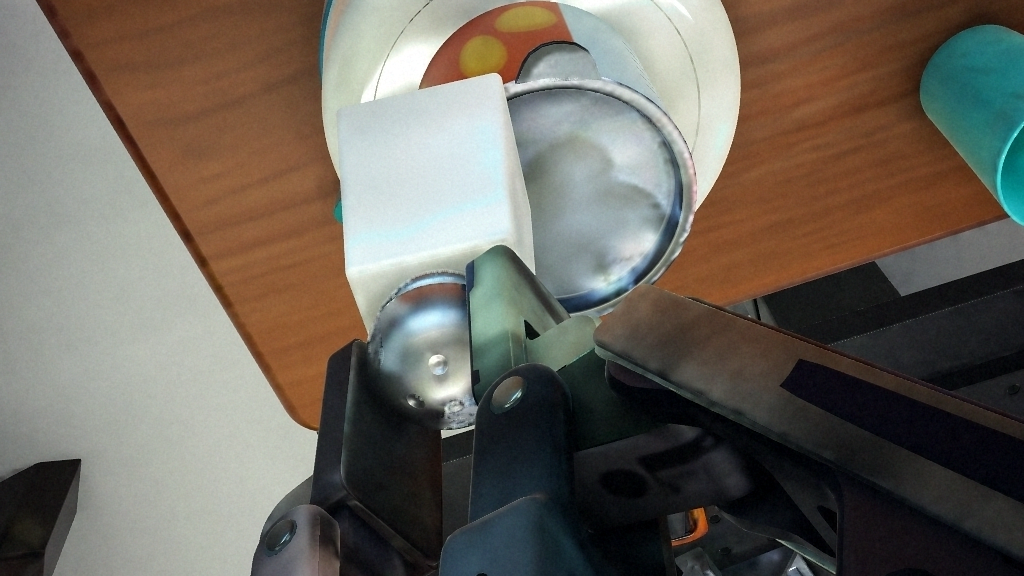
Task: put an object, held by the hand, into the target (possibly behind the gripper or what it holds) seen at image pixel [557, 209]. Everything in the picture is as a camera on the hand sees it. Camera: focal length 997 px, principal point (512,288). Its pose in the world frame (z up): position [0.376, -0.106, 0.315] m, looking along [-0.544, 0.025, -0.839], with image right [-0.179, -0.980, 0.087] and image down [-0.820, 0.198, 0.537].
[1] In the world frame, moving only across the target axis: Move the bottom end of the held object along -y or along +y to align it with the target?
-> -y
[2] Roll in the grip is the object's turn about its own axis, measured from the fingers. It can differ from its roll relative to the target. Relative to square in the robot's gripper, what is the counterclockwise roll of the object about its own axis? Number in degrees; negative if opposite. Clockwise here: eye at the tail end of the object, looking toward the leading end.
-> -24
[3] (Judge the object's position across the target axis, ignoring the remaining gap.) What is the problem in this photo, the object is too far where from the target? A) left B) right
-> A
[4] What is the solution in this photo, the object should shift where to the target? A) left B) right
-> B
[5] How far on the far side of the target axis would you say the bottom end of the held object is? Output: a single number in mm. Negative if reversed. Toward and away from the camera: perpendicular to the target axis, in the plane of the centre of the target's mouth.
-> -17
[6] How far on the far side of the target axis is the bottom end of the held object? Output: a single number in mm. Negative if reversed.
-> -17
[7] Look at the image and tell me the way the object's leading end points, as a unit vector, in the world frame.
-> [0.03, -0.01, -1.00]
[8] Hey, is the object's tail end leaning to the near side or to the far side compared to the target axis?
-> far side
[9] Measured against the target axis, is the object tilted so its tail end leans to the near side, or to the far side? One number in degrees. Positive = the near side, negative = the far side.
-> -2
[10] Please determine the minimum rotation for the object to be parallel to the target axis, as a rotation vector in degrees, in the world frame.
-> [1, 2, 0]
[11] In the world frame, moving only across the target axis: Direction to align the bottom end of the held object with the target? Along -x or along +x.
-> -x
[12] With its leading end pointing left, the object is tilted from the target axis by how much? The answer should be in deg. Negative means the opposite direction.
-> 0
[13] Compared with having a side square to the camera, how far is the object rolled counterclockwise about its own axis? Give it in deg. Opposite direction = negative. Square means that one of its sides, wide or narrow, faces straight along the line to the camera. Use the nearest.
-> 12
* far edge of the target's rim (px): (571,313)
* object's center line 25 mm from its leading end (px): (439,219)
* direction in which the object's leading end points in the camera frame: [-0.08, -0.56, 0.82]
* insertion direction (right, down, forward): [-0.09, -0.54, 0.84]
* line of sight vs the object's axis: 27°
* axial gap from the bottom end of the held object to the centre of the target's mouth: 1 mm
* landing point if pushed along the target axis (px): (436,159)
